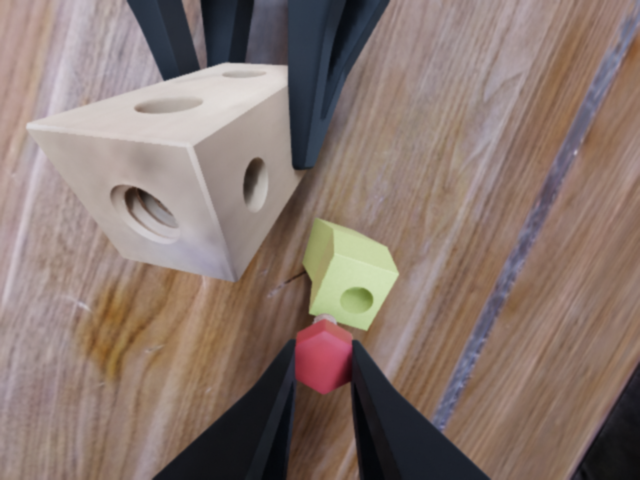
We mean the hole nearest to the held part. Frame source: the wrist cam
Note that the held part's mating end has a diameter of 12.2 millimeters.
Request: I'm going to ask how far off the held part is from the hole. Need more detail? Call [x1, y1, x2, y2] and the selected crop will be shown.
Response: [230, 270, 430, 470]
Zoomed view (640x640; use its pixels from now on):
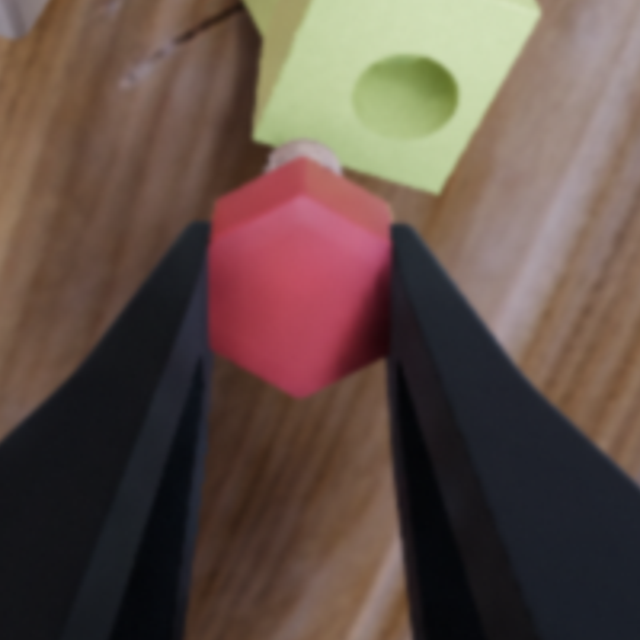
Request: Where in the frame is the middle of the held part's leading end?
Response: (303, 173)
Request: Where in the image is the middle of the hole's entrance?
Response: (405, 98)
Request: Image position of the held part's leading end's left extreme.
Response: (264, 175)
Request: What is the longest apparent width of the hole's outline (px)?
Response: 107 px
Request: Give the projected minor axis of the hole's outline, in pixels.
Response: 85 px
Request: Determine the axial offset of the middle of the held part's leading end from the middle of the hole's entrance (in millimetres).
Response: 5 mm
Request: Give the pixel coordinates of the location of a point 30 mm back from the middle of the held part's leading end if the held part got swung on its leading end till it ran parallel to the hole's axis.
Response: (298, 347)
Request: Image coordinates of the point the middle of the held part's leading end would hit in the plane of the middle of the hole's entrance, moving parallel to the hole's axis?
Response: (303, 152)
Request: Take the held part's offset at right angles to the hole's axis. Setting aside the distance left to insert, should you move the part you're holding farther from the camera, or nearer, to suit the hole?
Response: Nearer
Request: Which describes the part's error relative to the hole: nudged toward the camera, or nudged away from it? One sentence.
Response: It's nudged away from the camera.
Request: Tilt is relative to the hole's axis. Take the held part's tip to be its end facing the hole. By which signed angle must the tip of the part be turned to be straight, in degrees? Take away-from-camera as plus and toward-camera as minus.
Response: -18.1°
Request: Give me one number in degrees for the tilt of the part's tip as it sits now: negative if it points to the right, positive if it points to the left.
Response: +1.9°
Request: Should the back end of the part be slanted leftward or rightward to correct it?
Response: It should be slanted leftward.
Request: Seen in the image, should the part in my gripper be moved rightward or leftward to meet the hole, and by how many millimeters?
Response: Rightward, 17 mm
